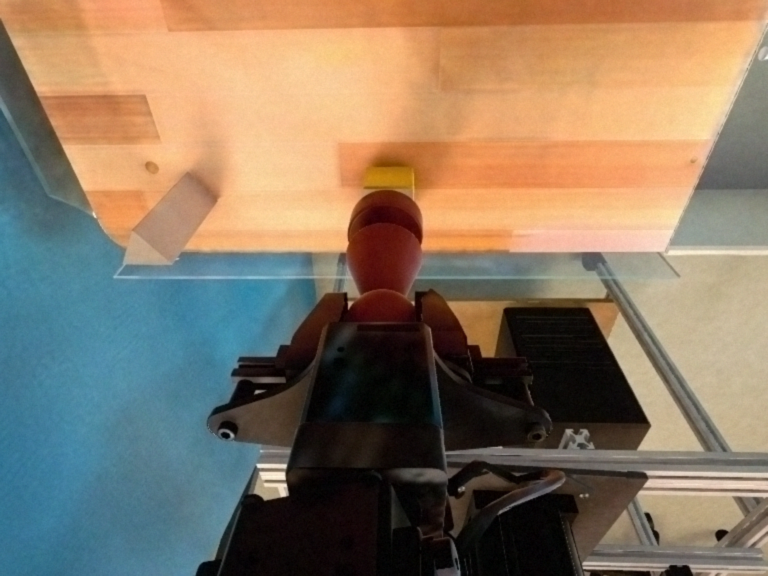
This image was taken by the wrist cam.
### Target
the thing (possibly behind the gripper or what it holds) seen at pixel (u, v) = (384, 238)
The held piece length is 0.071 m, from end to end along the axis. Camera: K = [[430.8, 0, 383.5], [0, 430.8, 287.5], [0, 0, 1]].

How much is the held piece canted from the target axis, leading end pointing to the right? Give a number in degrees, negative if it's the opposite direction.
-1
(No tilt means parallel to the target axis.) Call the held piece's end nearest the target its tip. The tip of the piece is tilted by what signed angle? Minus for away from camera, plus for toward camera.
-2°
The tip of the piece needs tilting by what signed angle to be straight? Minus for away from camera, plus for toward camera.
+2°
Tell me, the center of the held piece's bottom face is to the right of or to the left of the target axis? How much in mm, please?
right, 0.2 mm
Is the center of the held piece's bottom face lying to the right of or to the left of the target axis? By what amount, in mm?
right, 0.2 mm
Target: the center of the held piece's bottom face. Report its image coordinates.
(384, 256)
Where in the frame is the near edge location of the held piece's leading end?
(386, 222)
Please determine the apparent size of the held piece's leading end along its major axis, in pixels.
76 px
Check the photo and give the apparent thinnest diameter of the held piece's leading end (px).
65 px
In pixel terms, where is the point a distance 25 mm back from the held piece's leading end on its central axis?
(383, 285)
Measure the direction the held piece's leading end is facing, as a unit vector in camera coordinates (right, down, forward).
[0.02, -0.59, 0.81]
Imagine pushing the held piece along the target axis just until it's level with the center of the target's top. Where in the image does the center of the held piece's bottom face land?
(385, 238)
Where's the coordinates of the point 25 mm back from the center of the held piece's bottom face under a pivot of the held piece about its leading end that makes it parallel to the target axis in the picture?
(382, 286)
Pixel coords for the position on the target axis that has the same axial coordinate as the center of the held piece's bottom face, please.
(383, 256)
